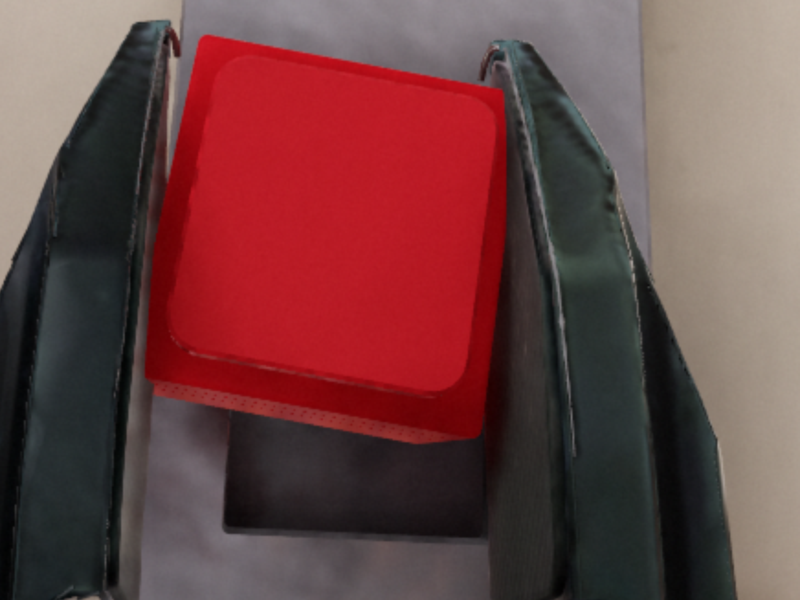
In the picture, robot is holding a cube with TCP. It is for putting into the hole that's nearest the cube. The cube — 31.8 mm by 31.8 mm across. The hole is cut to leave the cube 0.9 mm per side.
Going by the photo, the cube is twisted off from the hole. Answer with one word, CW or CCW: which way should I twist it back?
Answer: CCW

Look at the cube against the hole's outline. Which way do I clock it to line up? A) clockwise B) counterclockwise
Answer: B

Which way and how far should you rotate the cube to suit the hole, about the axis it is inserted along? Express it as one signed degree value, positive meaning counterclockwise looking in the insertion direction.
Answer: +7°

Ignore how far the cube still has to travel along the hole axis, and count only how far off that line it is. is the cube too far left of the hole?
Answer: yes

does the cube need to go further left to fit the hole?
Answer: no

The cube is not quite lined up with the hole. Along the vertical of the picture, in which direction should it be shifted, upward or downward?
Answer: Downward

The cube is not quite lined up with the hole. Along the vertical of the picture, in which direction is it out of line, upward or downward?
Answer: Upward

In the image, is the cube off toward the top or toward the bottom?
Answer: Top

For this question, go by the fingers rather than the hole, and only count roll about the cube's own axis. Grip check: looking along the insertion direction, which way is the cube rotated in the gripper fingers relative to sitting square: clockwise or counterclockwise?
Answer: Clockwise
